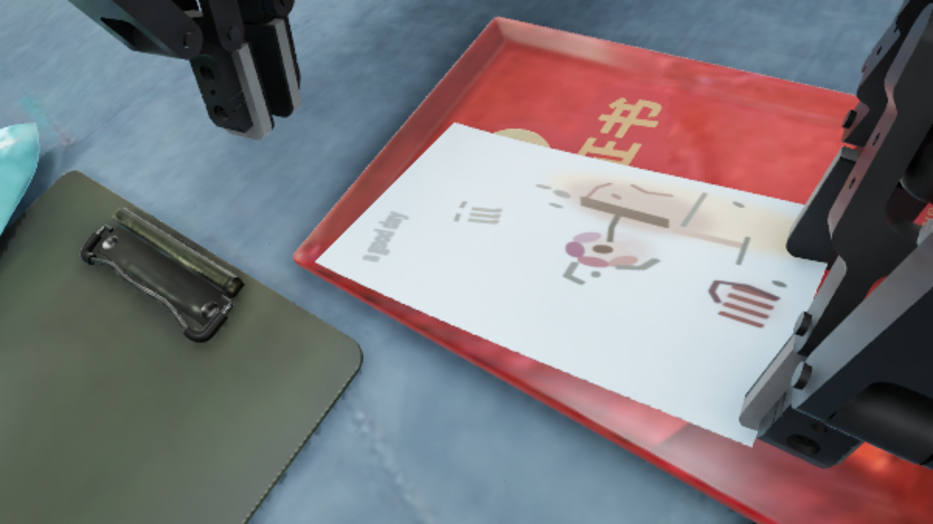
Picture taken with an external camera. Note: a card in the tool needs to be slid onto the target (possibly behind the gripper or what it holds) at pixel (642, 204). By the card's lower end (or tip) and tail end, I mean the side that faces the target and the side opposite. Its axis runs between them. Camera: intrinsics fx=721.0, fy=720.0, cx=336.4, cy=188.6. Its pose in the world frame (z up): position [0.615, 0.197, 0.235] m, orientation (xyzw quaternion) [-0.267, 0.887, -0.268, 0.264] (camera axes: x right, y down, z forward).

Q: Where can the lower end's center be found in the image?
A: x=613, y=261

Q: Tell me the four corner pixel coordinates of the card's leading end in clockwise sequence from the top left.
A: x=530, y=146, x=848, y=215, x=750, y=450, x=396, y=302

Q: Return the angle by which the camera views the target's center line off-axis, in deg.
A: 37°

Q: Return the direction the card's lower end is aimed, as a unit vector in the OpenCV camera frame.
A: [0.25, 0.77, 0.59]

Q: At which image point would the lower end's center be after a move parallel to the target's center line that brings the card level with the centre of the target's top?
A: x=615, y=284

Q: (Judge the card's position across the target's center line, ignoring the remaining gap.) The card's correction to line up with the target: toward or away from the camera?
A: Away

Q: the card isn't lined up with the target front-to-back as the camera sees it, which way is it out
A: forward, toward the camera

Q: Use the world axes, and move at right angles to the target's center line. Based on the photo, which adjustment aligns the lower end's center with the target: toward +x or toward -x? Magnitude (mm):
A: +x, 7.0 mm

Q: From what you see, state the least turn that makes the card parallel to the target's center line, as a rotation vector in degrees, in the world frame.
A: [-12, -4, 0]

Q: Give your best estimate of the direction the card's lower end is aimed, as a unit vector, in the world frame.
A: [-0.08, 0.20, -0.98]

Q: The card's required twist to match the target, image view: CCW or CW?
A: CW

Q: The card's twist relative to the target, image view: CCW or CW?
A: CCW

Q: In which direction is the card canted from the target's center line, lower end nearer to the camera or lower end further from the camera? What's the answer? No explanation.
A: nearer

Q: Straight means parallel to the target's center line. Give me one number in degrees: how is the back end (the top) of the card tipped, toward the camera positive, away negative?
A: -12°

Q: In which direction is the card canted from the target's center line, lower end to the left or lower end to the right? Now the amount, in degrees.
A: left, 2°

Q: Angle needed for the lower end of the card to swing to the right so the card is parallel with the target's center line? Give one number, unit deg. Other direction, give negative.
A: 2

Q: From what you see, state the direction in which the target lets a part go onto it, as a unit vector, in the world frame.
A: [0.00, 0.00, -1.00]
